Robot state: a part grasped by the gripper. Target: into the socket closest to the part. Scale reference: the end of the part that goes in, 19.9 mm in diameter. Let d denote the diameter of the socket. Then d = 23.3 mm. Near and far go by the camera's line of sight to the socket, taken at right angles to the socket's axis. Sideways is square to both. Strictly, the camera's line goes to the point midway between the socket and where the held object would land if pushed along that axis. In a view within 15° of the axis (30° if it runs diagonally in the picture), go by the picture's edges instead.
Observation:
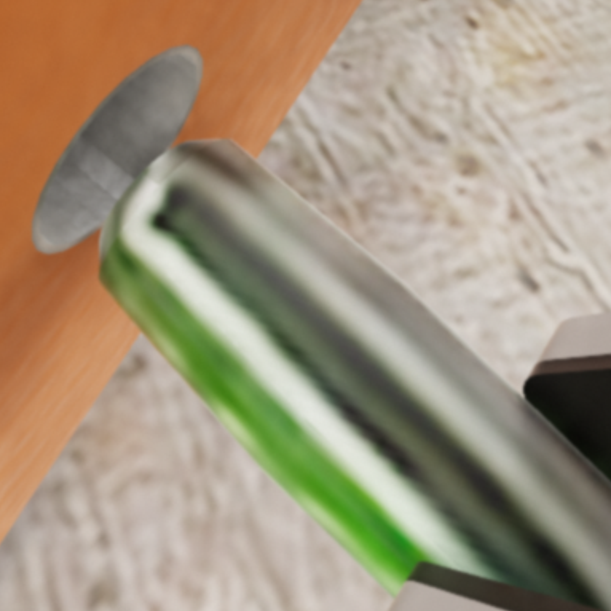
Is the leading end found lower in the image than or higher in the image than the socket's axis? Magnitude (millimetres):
Lower, 1.8 mm
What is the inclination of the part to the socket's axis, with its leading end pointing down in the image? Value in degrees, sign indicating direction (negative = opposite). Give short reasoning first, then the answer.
Leading end at (149, 193)
30 mm back along its center line: (383, 419)
If it were straight, that would be at (398, 397)
The difference has a component of 27.1 px down in the image
At about 11.52 px/mm, that's 27.1 / 11.52 = 2.4 mm
Its back end leans asin(2.4 / 30) = 5° that way, so its leading end points up in the image
So: -5
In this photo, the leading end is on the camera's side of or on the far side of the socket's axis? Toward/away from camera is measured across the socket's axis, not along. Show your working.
Leading end at (149, 193), socket at (124, 149)
Gap along the axis ≈ 3.9 mm
Pushed straight in, it lands at (122, 170)
Its miss has a component of 11.3 px away from the camera
Scale that way ≈ 3.16 px/mm
Offset = 11.3 / 3.16 = 3.6 mm
So: Far side
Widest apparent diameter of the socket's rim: 236 px
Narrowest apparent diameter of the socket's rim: 78 px
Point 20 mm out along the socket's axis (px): (282, 277)
